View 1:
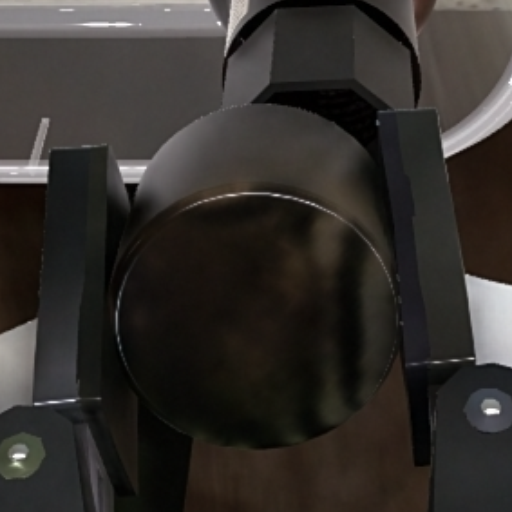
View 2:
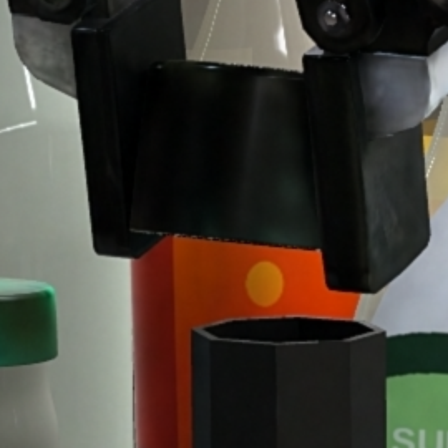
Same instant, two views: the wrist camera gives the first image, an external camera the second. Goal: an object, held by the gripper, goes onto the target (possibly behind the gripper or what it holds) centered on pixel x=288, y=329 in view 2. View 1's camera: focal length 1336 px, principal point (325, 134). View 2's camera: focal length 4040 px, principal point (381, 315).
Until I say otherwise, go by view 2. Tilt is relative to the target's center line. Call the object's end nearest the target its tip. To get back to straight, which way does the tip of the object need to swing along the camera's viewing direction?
Away from the camera
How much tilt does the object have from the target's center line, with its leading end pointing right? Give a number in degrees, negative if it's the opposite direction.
-7
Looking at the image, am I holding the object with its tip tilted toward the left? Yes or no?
Yes
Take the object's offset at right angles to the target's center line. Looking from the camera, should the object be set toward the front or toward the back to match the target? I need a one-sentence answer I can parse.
It should be set toward the front.
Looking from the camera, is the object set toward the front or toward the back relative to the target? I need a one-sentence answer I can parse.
It is set toward the back.
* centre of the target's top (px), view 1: (319, 167)
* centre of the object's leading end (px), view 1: (262, 227)
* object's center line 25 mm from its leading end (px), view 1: (257, 325)
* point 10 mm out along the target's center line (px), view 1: (318, 209)
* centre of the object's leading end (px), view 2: (243, 244)
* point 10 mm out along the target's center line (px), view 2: (288, 262)
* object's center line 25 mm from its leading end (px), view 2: (262, 76)
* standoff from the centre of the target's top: 12.5 mm
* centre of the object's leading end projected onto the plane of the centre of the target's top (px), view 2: (244, 327)
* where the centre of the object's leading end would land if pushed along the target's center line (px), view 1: (267, 174)
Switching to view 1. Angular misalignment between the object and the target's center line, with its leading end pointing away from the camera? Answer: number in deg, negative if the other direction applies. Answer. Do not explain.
+10
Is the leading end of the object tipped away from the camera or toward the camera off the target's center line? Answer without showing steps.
away
